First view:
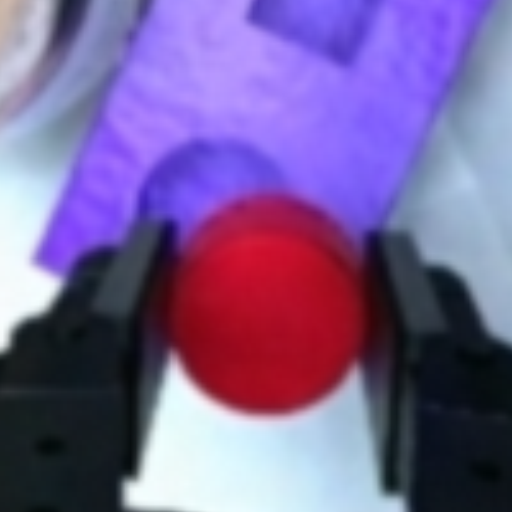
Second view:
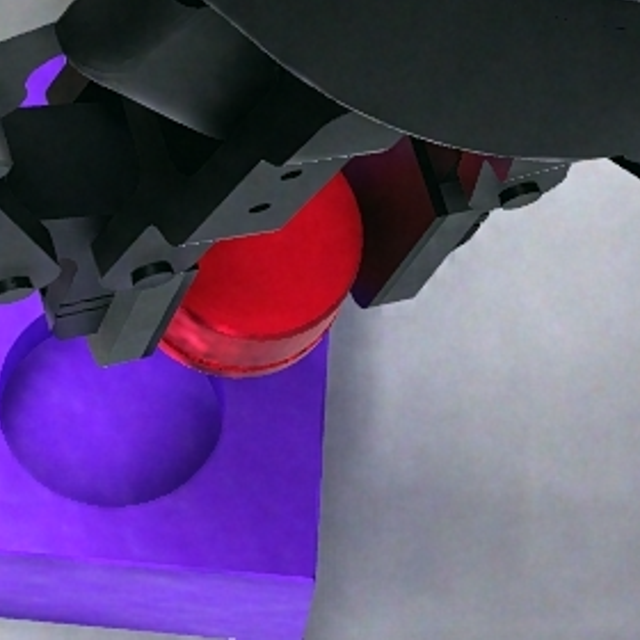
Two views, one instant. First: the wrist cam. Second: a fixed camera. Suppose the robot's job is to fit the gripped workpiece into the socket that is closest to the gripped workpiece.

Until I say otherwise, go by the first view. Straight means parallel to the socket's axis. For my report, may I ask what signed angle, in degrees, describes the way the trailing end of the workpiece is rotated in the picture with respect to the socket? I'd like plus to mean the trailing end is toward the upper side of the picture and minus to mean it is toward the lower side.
-9.8°
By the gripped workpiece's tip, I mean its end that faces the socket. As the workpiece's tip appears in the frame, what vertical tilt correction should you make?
Tip tilted down
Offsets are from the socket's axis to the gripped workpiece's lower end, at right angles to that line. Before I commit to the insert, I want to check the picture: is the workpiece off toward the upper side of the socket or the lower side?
It's off toward the lower side in the picture.
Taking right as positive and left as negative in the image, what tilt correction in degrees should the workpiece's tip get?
4.2°
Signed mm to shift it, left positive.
14.2 mm
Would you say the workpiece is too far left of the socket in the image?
No
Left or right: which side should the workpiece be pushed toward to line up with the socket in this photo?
left
